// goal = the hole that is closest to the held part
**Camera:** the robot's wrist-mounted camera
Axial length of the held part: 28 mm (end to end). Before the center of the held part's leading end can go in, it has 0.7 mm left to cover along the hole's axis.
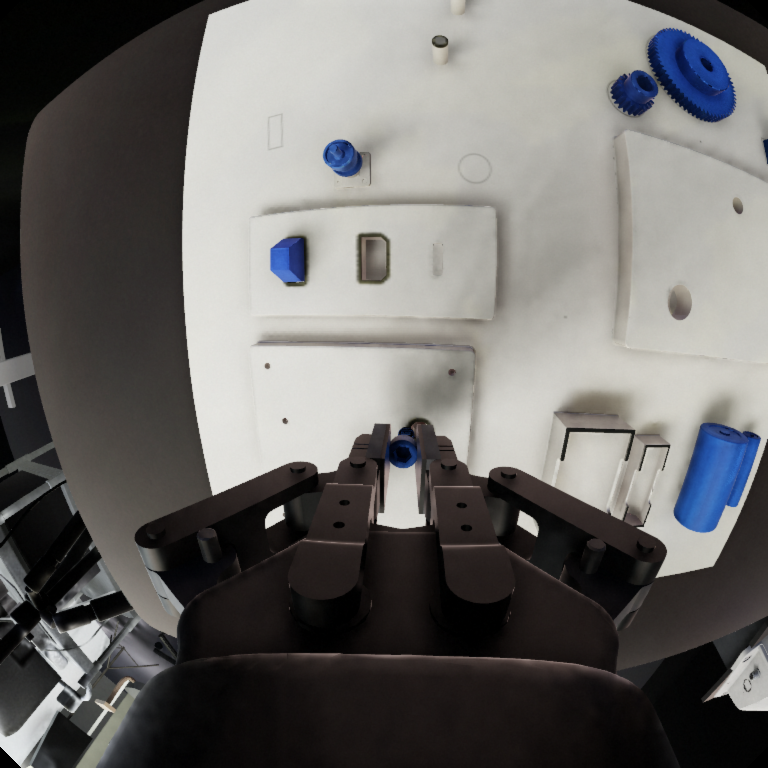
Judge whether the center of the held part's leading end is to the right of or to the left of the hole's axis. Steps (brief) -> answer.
Leading end at [406, 434], hole at [419, 430]
Gap along the axis ≈ 0.7 mm
Pushed straight in, it lands at [406, 433]
Its miss has a component of 12.6 px to the left
Scale that way ≈ 2.07 px/mm
Offset = 12.6 / 2.07 = 6.1 mm
Final answer: left

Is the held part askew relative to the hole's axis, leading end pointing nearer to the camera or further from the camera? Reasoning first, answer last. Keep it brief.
If it were straight, the held part would be seen about 24° from end-on
It's seen about 17° from end-on
Its tail end leans 24 - 17 = 7° nearer to the camera, so its leading end points further from the camera
Final answer: further

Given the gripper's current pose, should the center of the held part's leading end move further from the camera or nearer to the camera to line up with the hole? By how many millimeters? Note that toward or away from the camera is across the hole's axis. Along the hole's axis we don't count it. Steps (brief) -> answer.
Leading end at [406, 434], hole at [419, 430]
Gap along the axis ≈ 0.7 mm
Pushed straight in, it lands at [406, 433]
Its miss has a component of 5.4 px further from the camera
Scale that way ≈ 1.9 px/mm
Offset = 5.4 / 1.9 = 2.8 mm
Final answer: 2.8 mm nearer

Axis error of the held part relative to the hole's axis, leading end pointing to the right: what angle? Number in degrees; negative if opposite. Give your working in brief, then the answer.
Leading end at [406, 434]
20 mm back along its center line: [403, 447]
If it were straight, that would be at [402, 452]
The difference has a component of 0.8 px to the right
At about 2.32 px/mm, that's 0.8 / 2.32 = 0.3 mm
Its tail end leans asin(0.3 / 20) = 1° that way, so its leading end points to the left
Final answer: -1

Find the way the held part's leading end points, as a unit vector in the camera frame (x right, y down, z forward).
[0.11, -0.16, 0.98]

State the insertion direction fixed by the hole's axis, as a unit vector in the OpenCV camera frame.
[0.15, -0.27, 0.95]
